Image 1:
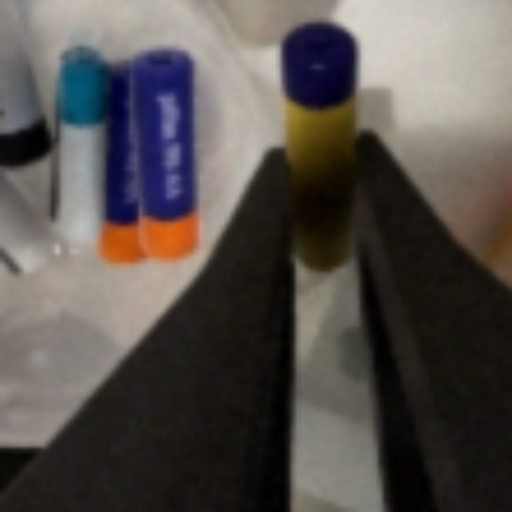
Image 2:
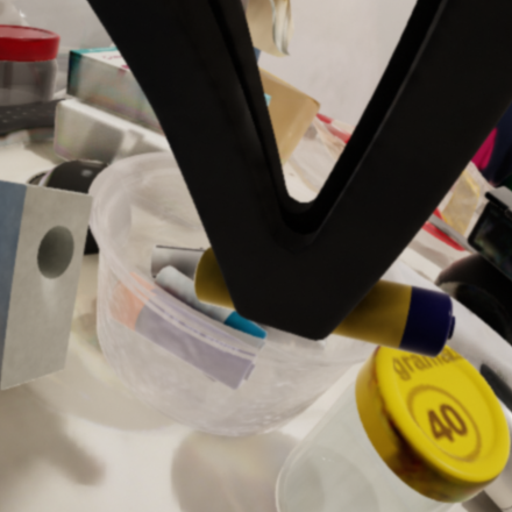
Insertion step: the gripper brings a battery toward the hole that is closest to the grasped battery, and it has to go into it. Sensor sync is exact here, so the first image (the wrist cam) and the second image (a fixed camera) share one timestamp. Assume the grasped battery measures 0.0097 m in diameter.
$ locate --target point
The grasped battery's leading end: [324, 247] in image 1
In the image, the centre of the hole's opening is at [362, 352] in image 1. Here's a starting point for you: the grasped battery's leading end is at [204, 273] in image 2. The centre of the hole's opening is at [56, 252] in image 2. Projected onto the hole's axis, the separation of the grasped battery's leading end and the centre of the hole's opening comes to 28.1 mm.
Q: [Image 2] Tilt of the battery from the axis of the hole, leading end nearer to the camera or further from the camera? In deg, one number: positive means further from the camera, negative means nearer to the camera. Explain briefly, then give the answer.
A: If it were straight, the battery would be seen about 70° from end-on
It's seen about 68° from end-on
Its rear end leans 70 - 68 = 2° nearer to the camera, so its leading end points further from the camera
Answer: 2
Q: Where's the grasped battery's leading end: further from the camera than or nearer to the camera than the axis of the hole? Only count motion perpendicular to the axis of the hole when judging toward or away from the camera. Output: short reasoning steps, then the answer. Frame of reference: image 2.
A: Image 2: leading end at [204, 273], hole at [56, 252]
Image 1: leading end at [324, 247], hole at [362, 352]
Let g be the gap along the axis, d the offset away from image 2's camera, and s the offset downward in image 2
s ≈ -3.4 mm
In image 2 it looks 24.9 mm out along the axis: 0.77 g + 0.63 d + 0.02 s = 24.9
In image 1 it looks -6.1 mm across the axis (right is positive): -0.89 d + 0.46 s = -6.1
Solving: g = 28.3 mm, d = 5.1 mm
Answer: Further
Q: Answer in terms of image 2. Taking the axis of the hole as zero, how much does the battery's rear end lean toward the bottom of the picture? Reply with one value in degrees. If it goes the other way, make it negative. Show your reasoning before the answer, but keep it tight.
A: Leading end at [204, 273]
30 mm back along its center line: [379, 312]
If it were straight, that would be at [377, 320]
The difference has a component of 9.1 px toward the top of the picture
At about 6.64 px/mm, that's 9.1 / 6.64 = 1.4 mm
Its rear end leans asin(1.4 / 30) = 3° that way, so its leading end points toward the bottom of the picture
Answer: -3
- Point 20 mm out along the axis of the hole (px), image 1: [363, 279]
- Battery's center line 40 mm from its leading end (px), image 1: [318, 46]
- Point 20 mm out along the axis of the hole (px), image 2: [145, 278]
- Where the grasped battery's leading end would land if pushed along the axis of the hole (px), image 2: [76, 239]
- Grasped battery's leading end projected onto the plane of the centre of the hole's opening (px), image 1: [327, 354]
